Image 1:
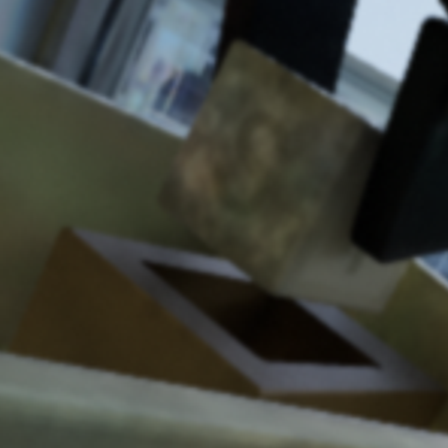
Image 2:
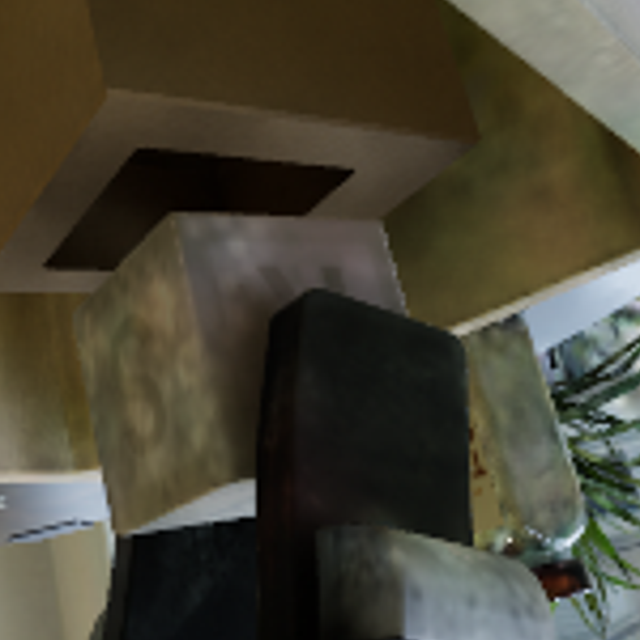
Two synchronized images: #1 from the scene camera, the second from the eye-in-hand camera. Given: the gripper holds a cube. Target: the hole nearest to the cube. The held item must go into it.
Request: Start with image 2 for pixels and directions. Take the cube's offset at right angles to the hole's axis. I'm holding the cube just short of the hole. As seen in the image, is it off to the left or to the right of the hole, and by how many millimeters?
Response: To the right, 2.0 mm
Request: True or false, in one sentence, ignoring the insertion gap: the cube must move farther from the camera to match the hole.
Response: True, it must move farther from the camera.
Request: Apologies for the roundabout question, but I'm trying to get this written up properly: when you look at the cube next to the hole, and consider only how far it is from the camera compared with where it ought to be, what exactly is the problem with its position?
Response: It's too close to the camera
